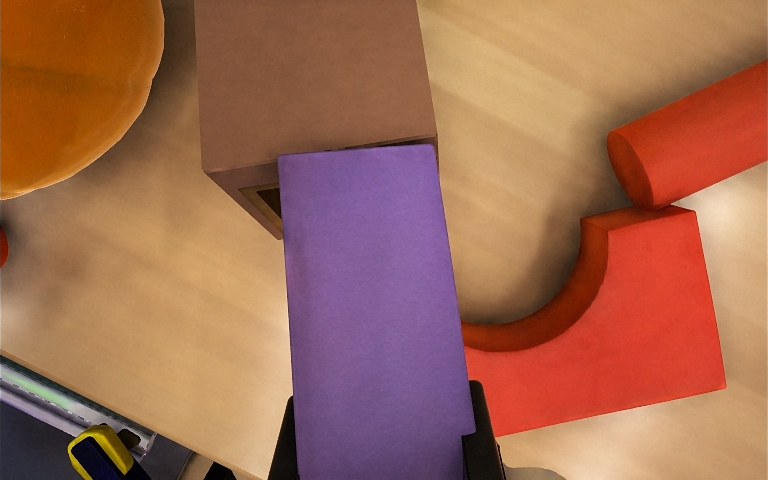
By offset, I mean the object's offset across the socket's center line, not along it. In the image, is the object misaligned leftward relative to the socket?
No
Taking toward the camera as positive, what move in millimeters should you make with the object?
-24.9 mm
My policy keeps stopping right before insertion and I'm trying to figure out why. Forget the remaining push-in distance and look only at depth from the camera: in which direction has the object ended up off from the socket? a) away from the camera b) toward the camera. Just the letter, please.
b
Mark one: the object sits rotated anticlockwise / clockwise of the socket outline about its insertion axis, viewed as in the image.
clockwise
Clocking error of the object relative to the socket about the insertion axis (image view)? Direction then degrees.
CW 11 deg
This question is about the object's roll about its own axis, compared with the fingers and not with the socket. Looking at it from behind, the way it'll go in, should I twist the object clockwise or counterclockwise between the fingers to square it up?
counterclockwise
